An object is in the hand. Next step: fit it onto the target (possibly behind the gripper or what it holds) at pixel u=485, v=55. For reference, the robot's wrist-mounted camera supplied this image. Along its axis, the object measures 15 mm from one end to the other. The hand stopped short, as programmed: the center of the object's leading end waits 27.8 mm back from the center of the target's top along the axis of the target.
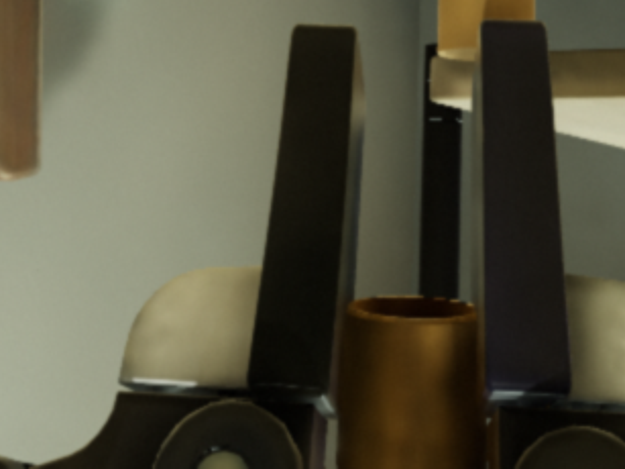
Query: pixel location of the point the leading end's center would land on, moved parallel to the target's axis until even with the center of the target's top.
[421, 46]
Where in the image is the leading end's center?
[413, 306]
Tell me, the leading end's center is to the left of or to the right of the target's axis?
left
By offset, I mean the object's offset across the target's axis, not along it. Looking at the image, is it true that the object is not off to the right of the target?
Yes
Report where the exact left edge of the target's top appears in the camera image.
[437, 53]
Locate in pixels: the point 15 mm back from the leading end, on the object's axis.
[410, 464]
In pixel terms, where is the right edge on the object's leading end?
[486, 310]
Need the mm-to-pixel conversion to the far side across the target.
1.2
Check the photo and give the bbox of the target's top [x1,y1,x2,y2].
[437, 47, 534, 61]
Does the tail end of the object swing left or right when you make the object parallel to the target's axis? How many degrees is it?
left, 1°
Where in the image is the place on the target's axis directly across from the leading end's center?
[483, 303]
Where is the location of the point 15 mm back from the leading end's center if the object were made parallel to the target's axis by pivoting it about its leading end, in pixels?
[409, 464]
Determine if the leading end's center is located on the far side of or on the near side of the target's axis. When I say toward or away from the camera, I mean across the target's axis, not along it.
near side
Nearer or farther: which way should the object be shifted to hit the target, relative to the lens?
Farther
